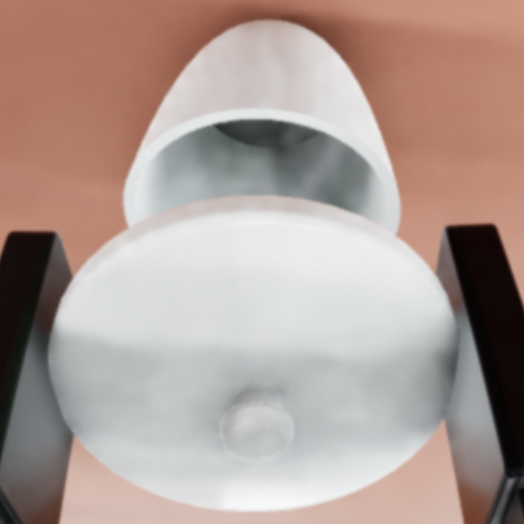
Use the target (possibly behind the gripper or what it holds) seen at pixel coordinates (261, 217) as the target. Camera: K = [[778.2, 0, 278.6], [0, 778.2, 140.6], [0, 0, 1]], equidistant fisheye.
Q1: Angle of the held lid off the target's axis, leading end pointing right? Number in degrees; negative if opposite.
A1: -3.4
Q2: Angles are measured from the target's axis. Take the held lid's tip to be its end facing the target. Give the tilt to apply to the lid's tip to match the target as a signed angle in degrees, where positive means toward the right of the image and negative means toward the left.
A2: +3.4°
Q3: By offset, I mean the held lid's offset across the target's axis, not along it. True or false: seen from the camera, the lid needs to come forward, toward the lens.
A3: False
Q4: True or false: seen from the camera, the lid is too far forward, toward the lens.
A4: True
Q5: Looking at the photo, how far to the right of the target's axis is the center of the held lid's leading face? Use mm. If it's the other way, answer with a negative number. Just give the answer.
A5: 0.3
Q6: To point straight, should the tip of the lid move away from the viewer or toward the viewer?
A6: toward
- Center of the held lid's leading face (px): (254, 366)
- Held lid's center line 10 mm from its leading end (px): (256, 424)
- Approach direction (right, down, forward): [0.03, -0.65, 0.76]
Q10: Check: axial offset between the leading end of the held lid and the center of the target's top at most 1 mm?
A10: No
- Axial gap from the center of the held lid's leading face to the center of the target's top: 29.4 mm
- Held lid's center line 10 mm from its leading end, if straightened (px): (250, 436)
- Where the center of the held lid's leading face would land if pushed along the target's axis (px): (264, 201)
